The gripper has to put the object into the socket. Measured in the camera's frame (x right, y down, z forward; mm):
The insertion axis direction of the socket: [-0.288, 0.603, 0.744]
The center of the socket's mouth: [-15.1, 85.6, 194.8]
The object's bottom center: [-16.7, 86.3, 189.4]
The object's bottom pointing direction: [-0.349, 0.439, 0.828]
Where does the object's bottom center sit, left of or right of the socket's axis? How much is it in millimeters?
2.6 mm left
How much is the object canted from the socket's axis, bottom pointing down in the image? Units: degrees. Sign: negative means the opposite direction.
-10
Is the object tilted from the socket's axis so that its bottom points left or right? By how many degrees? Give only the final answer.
4 degrees left
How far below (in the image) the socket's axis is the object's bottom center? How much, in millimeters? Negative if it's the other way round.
3.9
